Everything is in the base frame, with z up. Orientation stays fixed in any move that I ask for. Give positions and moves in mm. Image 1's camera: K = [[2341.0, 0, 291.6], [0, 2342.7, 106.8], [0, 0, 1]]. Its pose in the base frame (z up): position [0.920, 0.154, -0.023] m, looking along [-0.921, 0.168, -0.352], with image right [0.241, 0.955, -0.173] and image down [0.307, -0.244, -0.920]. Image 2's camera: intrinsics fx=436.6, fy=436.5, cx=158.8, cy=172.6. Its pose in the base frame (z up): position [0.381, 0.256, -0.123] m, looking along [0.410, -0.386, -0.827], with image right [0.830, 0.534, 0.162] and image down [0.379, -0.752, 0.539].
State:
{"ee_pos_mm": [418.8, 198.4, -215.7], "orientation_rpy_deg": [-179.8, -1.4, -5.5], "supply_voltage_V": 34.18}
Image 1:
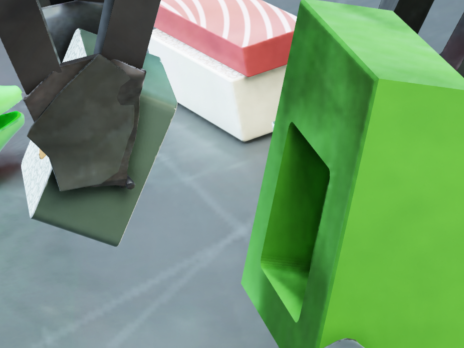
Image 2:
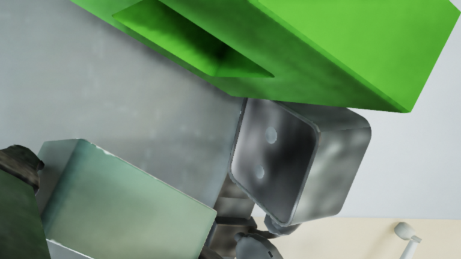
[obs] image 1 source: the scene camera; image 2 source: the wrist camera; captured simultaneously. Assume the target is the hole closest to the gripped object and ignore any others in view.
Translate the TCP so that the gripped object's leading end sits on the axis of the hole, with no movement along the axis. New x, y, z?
[422.9, 194.2, -225.9]
